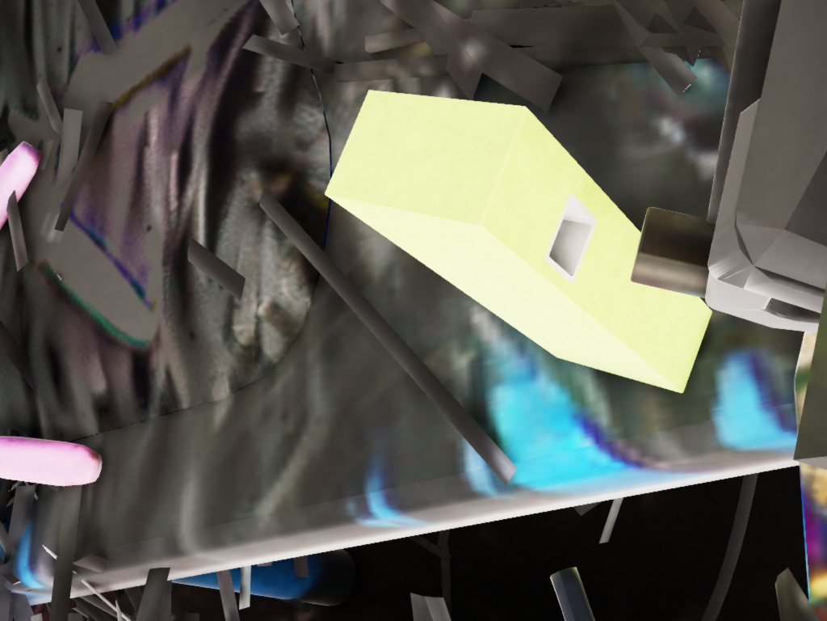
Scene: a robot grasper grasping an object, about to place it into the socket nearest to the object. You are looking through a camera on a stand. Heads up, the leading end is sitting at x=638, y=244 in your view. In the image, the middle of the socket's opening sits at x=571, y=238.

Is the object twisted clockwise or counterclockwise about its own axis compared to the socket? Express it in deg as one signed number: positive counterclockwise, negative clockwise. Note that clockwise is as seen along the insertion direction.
-16.9
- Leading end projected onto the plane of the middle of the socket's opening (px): x=564, y=230
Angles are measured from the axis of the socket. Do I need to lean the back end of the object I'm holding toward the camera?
Yes.
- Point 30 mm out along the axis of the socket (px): x=714, y=267
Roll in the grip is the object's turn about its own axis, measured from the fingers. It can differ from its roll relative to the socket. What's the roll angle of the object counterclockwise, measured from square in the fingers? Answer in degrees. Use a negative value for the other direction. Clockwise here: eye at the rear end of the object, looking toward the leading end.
-14.2
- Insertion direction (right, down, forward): [-0.76, -0.21, 0.62]
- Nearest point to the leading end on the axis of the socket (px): x=645, y=253
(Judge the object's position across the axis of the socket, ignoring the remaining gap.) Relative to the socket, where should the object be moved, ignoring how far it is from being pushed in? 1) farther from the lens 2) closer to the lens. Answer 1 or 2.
1
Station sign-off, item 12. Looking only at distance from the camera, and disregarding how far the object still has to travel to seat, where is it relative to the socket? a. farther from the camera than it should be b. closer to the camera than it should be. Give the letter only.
b
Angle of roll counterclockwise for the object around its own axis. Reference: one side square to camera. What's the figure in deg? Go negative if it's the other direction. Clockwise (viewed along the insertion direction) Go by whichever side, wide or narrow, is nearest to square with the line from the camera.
-34.6
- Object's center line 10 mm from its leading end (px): x=693, y=256
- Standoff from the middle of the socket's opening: 16 mm
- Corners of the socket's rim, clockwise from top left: x=570, y=199, x=593, y=222, x=572, y=277, x=548, y=256
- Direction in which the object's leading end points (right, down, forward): [-0.95, -0.23, 0.19]
